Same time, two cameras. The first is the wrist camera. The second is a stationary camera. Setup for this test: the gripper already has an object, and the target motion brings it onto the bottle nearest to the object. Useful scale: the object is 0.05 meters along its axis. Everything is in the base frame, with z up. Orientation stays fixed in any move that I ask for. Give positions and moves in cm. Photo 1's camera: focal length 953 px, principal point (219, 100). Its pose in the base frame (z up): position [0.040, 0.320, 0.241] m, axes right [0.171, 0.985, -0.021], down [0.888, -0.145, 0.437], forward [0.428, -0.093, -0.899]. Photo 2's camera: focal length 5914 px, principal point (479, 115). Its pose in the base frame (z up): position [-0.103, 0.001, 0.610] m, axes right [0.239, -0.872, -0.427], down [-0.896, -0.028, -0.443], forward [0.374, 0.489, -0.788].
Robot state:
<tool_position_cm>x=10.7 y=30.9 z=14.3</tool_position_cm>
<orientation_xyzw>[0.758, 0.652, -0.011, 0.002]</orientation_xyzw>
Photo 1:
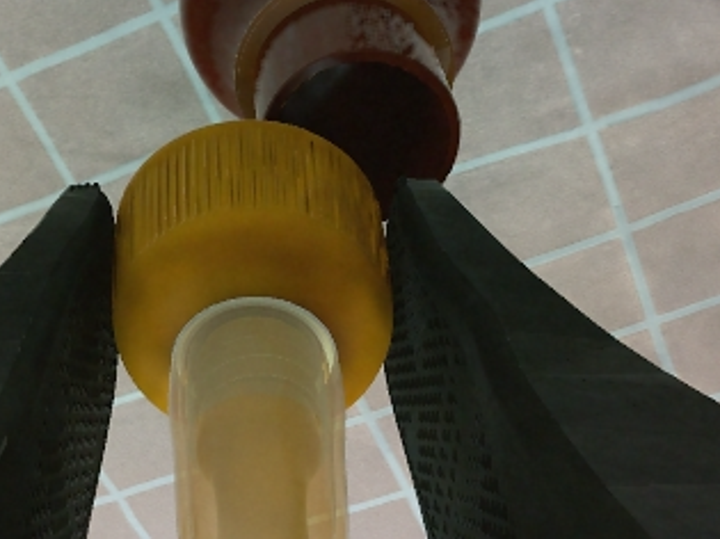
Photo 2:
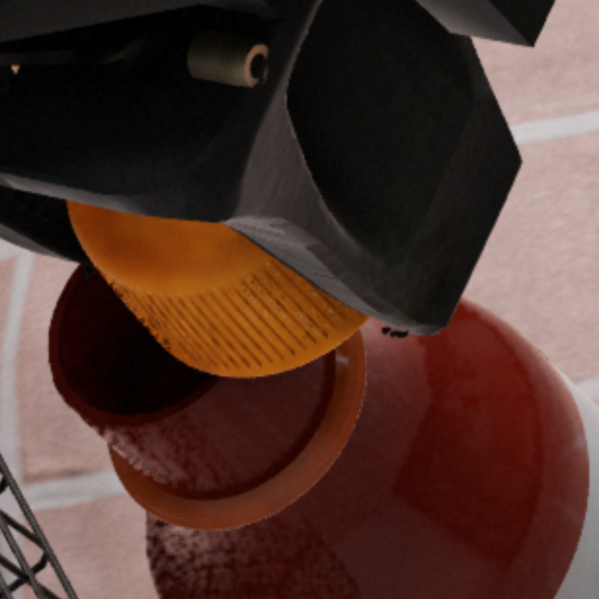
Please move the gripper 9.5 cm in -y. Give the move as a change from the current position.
x=0.0 y=-9.5 z=0.0
